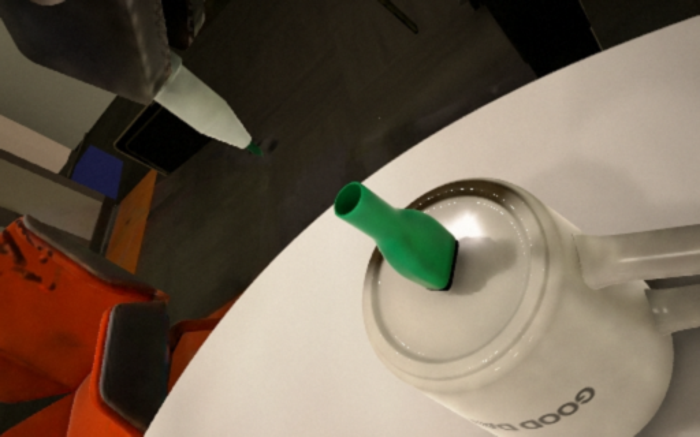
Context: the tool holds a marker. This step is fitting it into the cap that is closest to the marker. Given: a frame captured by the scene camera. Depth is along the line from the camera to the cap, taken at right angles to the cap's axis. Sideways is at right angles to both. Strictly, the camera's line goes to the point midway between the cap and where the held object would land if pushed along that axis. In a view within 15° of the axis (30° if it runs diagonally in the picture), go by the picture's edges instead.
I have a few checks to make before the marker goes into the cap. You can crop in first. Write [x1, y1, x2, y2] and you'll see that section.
[150, 30, 410, 290]
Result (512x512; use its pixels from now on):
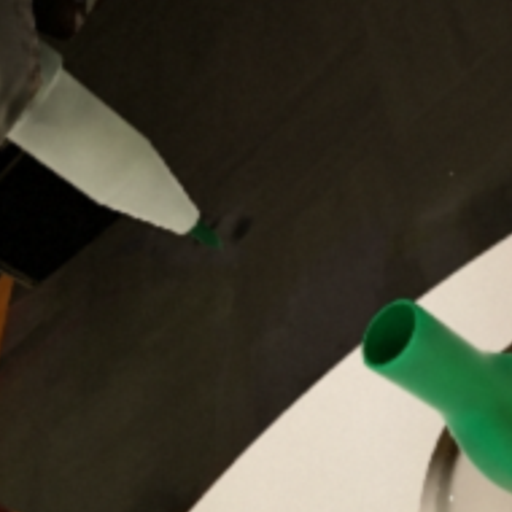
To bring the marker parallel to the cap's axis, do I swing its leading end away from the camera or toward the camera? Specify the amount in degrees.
2° away
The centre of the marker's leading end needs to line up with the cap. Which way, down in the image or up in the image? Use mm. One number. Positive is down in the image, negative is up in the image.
-3
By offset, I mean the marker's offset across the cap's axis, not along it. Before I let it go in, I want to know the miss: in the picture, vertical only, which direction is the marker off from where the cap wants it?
Down
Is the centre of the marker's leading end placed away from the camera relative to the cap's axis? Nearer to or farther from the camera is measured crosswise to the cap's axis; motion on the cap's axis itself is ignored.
no
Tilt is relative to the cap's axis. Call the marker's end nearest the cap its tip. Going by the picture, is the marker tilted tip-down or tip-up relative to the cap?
tip-down
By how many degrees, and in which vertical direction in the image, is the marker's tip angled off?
4° down
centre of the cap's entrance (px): (389, 333)
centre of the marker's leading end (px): (224, 249)
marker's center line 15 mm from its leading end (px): (114, 164)
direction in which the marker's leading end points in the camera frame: [0.64, 0.50, 0.58]
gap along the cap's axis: 27 mm
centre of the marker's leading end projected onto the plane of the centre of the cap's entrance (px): (385, 355)
